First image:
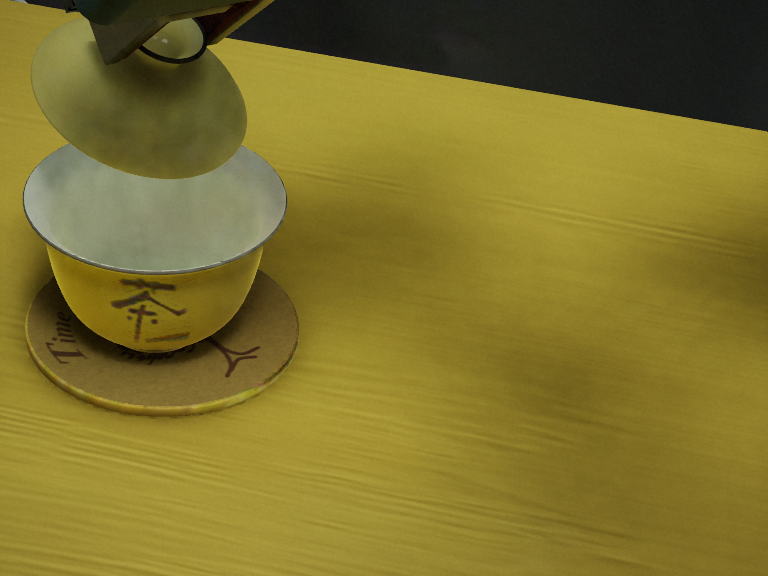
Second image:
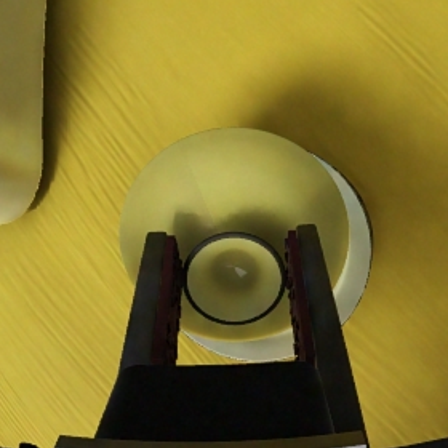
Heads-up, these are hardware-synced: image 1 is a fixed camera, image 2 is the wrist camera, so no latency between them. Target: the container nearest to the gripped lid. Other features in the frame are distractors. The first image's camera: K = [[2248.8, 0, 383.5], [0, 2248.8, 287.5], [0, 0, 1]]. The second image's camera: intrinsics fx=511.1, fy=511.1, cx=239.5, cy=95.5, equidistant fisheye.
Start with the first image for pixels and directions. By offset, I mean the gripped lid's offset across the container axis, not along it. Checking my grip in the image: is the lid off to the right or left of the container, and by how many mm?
Left, 5.6 mm
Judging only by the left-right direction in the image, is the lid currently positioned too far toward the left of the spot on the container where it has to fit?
Yes
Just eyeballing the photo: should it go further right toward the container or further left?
It should go further right.
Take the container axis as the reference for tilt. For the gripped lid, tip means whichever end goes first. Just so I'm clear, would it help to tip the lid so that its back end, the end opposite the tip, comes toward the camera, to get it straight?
No
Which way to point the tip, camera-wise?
Toward the camera.
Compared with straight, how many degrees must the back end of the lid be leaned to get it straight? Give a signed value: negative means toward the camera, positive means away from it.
+12°
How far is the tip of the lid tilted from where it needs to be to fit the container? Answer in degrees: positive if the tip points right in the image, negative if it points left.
-16°
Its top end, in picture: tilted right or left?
right
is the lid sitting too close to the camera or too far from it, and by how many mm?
too far from the camera, 3.1 mm
